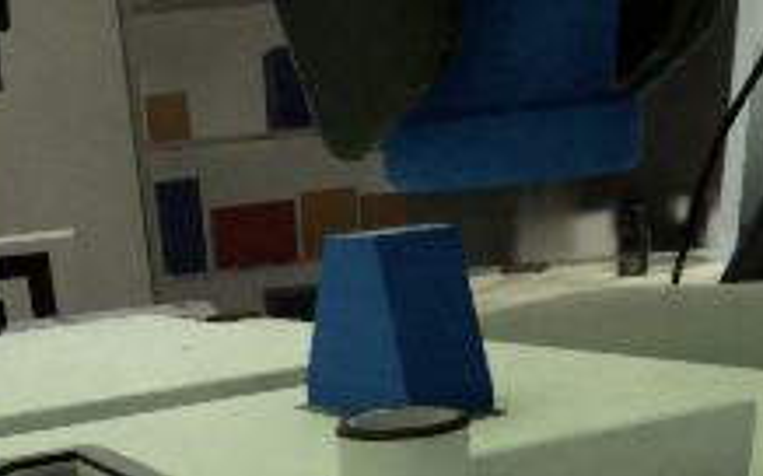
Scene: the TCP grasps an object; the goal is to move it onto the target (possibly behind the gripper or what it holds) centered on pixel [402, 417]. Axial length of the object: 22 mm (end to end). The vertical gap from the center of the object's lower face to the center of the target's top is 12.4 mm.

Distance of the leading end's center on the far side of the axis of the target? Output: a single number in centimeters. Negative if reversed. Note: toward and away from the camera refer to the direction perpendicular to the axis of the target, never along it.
0.32

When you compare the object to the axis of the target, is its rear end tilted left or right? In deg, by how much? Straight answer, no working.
0°

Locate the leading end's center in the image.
(509, 179)

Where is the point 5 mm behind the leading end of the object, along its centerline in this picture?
(511, 78)

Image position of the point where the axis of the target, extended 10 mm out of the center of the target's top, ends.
(396, 238)

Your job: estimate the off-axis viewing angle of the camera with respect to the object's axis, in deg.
88°

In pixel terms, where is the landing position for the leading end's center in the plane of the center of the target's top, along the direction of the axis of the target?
(507, 400)
